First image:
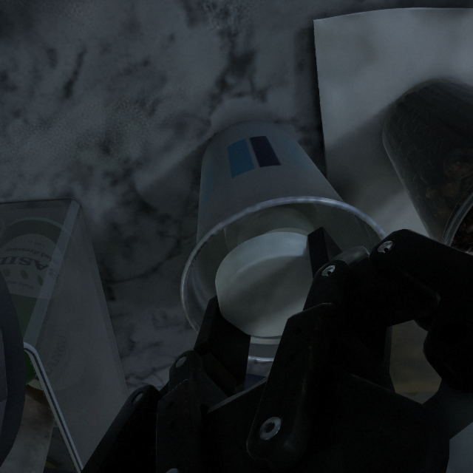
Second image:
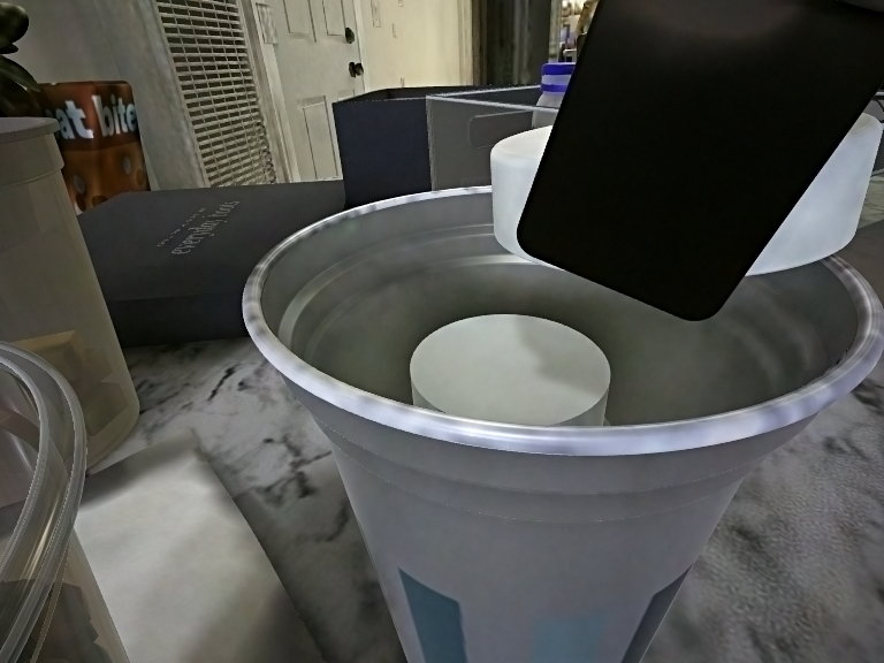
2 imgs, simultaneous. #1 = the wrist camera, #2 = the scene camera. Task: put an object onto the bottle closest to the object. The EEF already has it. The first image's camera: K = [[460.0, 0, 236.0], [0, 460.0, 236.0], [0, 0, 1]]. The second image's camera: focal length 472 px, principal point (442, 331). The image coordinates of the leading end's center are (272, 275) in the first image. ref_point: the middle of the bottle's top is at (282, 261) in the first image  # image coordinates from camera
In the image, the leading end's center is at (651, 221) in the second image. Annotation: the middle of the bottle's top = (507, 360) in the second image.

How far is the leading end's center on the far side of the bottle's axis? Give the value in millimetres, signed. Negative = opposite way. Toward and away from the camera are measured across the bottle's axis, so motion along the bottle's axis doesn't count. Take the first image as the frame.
-22
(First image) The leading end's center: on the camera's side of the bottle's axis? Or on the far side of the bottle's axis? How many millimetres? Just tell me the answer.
22 mm to the camera's side
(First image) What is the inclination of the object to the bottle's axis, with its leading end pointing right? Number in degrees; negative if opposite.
-1.6
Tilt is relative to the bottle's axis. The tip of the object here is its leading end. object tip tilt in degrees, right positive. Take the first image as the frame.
-1.6
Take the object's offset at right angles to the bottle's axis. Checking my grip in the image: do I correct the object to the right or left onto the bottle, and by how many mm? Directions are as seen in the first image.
Right, 6 mm
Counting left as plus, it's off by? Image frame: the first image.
6 mm
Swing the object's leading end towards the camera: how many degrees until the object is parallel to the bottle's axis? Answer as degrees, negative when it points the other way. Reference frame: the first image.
-4.0
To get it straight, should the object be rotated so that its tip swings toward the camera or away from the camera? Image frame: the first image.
Away from the camera
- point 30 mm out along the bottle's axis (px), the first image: (294, 304)
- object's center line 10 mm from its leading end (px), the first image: (277, 293)
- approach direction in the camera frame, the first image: [-0.11, -0.59, 0.80]
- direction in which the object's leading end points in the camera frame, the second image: [0.12, 0.87, 0.47]
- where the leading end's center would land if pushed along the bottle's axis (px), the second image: (620, 392)
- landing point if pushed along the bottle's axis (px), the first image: (260, 230)
